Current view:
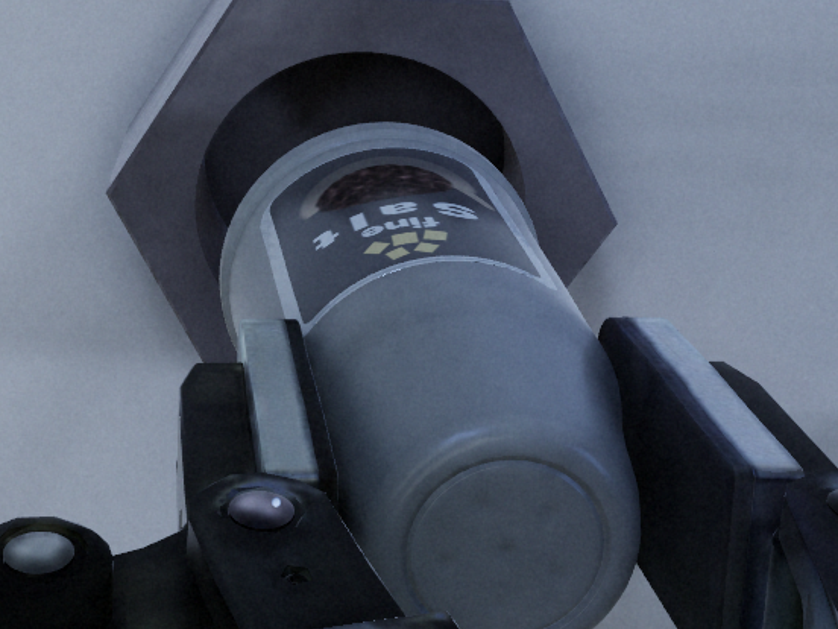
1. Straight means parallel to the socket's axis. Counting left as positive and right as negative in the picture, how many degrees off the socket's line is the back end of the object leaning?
-7.2°
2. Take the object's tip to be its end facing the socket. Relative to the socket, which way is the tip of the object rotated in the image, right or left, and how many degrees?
Left, 7.2 degrees
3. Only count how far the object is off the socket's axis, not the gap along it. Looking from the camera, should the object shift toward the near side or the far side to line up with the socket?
Near side
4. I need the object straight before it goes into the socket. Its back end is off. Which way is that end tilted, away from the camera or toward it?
Toward the camera.
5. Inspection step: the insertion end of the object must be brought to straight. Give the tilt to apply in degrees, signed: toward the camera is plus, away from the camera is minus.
2.0°
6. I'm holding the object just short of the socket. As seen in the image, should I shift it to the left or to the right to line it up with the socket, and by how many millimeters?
To the left, 1 mm
